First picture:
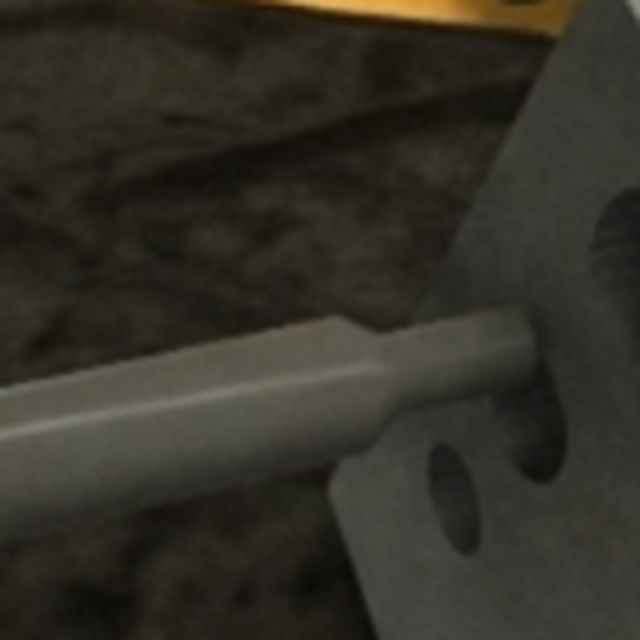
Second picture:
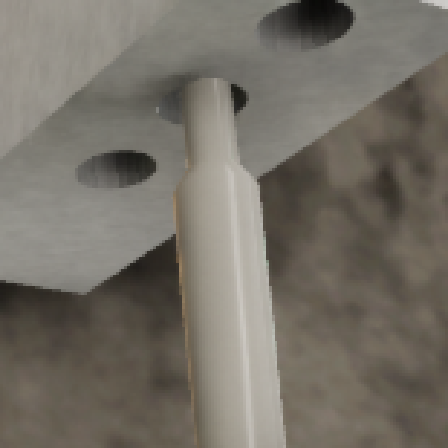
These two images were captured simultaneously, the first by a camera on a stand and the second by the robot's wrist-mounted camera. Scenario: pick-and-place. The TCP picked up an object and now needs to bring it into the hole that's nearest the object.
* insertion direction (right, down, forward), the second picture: [-0.06, -0.97, 0.24]
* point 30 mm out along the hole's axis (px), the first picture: (149, 502)
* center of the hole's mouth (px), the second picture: (202, 104)
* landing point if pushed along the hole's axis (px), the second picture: (204, 78)

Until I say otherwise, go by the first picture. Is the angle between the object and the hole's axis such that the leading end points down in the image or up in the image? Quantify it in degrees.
0 degrees
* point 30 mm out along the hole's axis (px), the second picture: (226, 331)

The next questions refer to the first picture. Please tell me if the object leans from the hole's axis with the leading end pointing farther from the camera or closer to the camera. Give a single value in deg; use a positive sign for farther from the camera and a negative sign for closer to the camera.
-1

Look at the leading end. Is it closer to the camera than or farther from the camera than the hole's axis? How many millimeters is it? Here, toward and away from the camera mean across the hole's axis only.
3.5 mm closer

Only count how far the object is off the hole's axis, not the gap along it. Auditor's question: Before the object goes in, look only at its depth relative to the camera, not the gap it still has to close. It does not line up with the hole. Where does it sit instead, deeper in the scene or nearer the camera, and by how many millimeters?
Nearer the camera, 3.5 mm
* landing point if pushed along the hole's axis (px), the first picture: (534, 343)
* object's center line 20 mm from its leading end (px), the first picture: (256, 406)
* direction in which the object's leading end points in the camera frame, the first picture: [0.96, -0.23, 0.17]
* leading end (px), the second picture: (205, 90)

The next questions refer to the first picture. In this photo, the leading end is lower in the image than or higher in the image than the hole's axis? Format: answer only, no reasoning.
higher
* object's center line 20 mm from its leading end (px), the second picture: (220, 245)
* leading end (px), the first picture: (515, 347)
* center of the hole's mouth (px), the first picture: (526, 414)
